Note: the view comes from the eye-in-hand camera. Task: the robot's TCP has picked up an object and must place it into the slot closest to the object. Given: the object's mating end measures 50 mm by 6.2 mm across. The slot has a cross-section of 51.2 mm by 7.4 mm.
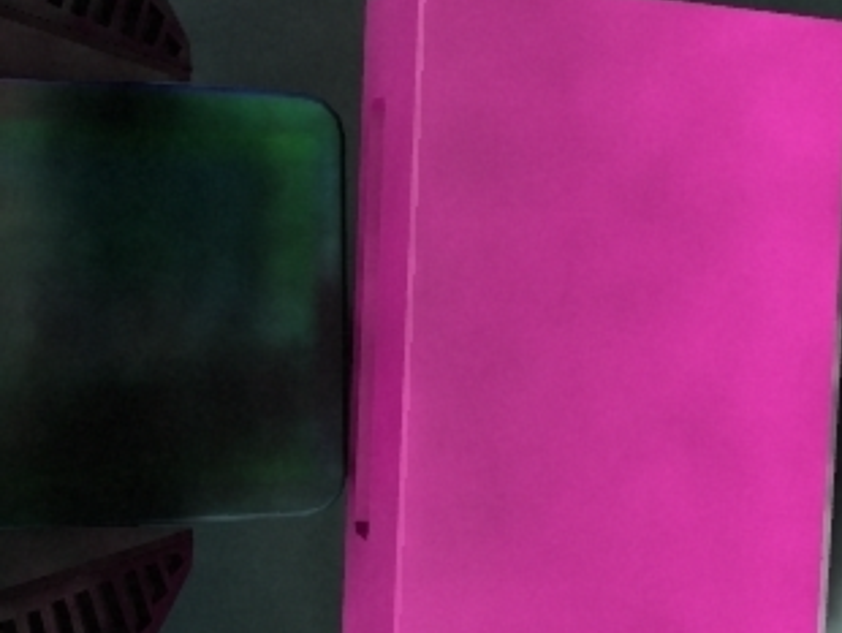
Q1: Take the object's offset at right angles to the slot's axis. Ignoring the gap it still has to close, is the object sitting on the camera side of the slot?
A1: No
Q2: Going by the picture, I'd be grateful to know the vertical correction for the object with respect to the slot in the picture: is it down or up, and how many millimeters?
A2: Down, 1.5 mm
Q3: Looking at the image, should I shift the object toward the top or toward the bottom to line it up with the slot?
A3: Shift it toward the bottom of the image.
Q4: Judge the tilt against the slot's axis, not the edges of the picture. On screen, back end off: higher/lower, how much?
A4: Lower, 2°
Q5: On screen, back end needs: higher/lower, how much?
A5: Higher, 2°
